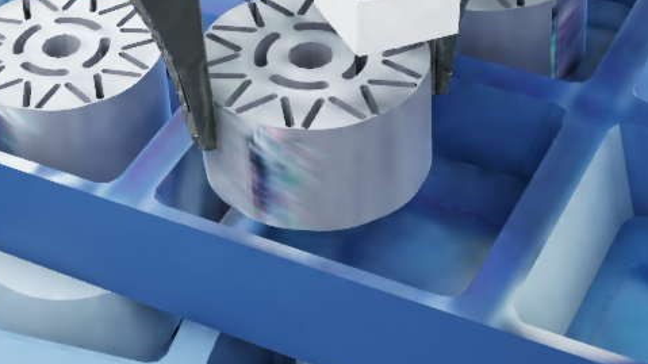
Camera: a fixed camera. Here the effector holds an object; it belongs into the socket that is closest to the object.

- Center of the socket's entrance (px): x=362, y=153
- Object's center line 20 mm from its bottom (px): x=313, y=106
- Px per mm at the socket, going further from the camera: 2.0
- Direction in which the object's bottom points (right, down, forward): [0.12, 0.85, 0.52]
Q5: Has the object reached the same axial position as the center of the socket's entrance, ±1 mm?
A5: No
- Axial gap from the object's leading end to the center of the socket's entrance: 4 mm
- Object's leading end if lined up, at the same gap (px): x=361, y=144
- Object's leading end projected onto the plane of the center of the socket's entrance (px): x=316, y=163
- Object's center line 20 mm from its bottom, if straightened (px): x=313, y=106
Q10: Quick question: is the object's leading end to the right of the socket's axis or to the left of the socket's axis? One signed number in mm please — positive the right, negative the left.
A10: -15
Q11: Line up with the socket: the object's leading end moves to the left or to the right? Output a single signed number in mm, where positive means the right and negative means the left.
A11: 15
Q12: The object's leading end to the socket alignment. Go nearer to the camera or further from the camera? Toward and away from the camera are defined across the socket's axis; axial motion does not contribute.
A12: Further
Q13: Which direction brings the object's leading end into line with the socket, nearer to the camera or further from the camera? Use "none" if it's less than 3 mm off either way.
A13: Further
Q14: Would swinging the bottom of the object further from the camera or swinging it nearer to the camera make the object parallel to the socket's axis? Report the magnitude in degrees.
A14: Further, 0.5°
